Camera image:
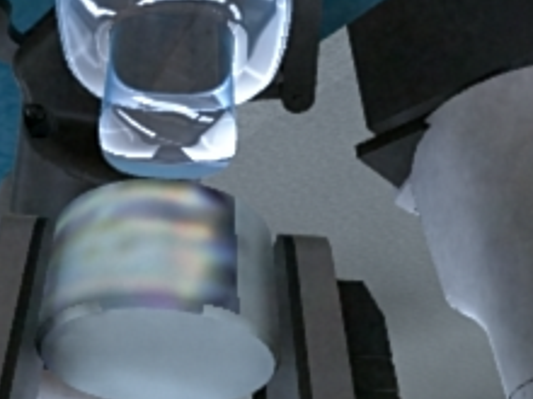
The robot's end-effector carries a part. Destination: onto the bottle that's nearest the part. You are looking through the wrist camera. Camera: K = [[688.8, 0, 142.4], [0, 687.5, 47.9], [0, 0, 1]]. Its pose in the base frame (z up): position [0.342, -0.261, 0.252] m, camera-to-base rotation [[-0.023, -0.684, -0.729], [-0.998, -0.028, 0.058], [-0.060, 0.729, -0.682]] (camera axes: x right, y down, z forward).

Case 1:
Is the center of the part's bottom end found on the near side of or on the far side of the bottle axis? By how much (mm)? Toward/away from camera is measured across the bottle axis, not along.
6.8 mm to the near side

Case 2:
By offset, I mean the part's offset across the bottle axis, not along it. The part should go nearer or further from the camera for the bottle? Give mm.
Further, 6.8 mm.

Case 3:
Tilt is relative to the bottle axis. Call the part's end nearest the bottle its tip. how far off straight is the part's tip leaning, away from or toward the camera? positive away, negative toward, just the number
+3°

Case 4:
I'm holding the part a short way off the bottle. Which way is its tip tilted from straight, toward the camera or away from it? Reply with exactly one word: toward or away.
away

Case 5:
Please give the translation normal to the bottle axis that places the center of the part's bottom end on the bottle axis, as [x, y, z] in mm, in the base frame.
[-6.8, 0.1, 0.0]

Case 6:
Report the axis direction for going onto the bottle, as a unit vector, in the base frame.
[0.00, 0.00, -1.00]

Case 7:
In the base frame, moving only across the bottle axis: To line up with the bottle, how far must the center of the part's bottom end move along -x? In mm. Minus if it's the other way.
6.8

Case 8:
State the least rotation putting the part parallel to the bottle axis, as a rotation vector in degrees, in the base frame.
[0, -3, 0]
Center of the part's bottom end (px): [162, 244]
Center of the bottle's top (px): [167, 141]
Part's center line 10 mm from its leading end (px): [160, 306]
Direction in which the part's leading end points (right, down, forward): [0.06, -0.69, 0.72]
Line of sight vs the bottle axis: 55°
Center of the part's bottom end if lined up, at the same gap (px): [161, 264]
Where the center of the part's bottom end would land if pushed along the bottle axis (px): [168, 118]
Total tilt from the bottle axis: 3°
